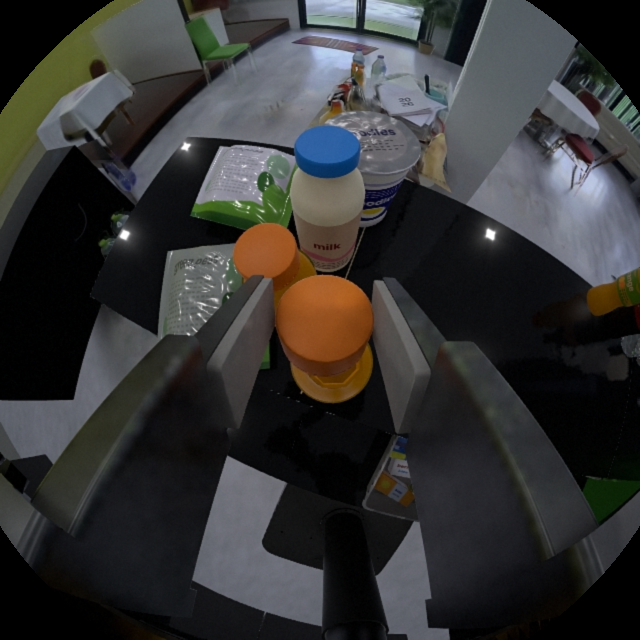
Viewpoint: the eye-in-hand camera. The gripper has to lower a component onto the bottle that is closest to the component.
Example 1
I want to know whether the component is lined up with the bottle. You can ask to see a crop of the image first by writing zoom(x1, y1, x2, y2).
zoom(250, 260, 410, 420)
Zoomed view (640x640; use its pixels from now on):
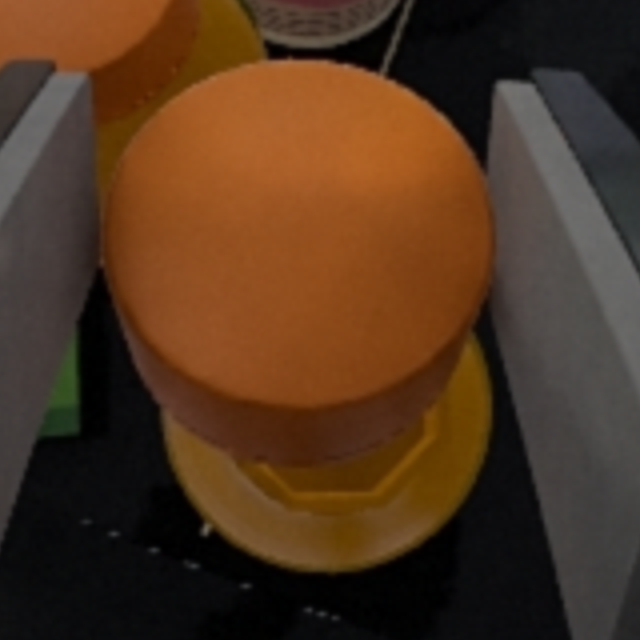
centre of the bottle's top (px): [334, 394]
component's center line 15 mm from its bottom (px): [298, 231]
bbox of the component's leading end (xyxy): [126, 153, 466, 469]
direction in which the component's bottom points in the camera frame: [0.00, 0.44, 0.90]
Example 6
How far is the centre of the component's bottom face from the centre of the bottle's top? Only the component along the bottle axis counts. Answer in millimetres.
Can't tell exactly when looking along the axis: roughly 10 to 22 mm. A side view would settle it.
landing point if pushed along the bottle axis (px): [297, 321]
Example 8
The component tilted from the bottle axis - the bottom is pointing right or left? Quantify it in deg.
left, 1°
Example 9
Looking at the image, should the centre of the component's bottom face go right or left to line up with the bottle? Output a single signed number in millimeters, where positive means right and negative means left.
4
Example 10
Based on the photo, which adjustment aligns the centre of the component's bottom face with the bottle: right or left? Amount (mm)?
right, 4 mm
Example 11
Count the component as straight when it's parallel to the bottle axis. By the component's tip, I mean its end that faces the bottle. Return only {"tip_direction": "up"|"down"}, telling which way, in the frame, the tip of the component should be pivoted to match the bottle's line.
{"tip_direction": "up"}
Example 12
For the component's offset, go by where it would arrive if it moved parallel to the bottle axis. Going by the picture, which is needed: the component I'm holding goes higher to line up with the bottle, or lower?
lower
